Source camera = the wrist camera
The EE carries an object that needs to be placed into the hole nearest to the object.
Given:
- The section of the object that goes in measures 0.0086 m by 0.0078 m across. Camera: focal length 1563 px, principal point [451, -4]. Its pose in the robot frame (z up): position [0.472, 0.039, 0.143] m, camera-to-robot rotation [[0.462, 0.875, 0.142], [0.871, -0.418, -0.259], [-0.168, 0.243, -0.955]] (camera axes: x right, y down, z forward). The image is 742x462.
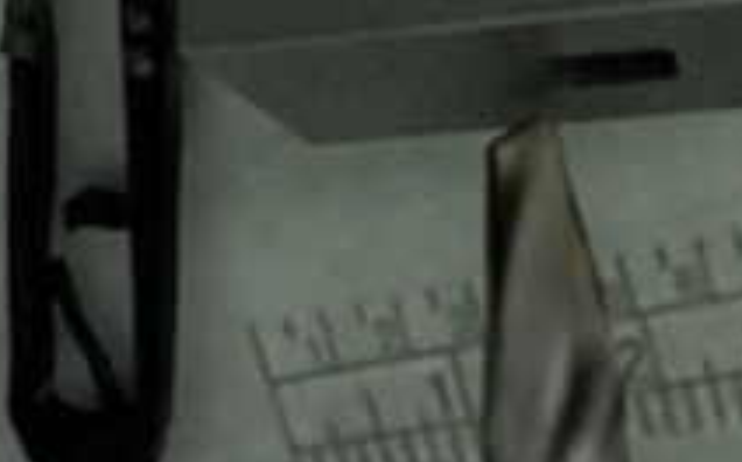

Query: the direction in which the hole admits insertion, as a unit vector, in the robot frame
[-0.80, 0.28, -0.53]
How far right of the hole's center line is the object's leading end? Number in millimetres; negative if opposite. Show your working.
Leading end at [533, 107], hole at [610, 68]
Gap along the axis ≈ 1.1 mm
Pushed straight in, it lands at [532, 95]
Its miss has a component of 78.9 px left
Scale that way ≈ 12.22 px/mm
Offset = 78.9 / 12.22 = 6.5 mm
So: -6.5
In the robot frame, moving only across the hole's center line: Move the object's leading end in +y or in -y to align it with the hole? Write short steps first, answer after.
Move right ≈ 6.5 mm, along [0.40, 0.91, -0.11]
Move away from the camera ≈ -7.1 mm, along [0.45, -0.30, -0.84]
y: 6.5 × 0.91 + -7.1 × -0.3 = 8.0 mm
So: +y
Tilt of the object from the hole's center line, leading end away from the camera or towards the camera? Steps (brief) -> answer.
If it were straight, the object would be seen about 76° from end-on
It's seen about 89° from end-on
Its tail end leans 89 - 76 = 13° away from the camera, so its leading end points towards the camera
So: towards
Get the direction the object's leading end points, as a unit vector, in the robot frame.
[-0.88, 0.36, -0.31]
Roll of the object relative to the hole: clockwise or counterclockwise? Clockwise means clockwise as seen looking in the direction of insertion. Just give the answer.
clockwise
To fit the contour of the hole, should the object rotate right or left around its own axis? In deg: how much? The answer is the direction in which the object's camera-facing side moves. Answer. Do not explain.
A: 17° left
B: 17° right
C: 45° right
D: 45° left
A
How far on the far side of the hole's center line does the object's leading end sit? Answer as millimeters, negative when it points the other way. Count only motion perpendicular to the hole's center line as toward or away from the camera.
7.1
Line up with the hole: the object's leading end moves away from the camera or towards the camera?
towards
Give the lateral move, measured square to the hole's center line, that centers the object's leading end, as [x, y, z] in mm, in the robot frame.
[-0.6, 8.0, 5.3]
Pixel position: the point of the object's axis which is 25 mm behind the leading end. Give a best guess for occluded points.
[546, 410]
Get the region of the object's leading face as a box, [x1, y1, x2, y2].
[512, 106, 555, 109]
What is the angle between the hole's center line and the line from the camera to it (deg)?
74°
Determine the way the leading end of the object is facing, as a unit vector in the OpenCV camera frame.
[-0.04, -1.00, 0.08]
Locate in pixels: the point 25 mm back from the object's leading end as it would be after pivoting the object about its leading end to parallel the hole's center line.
[549, 414]
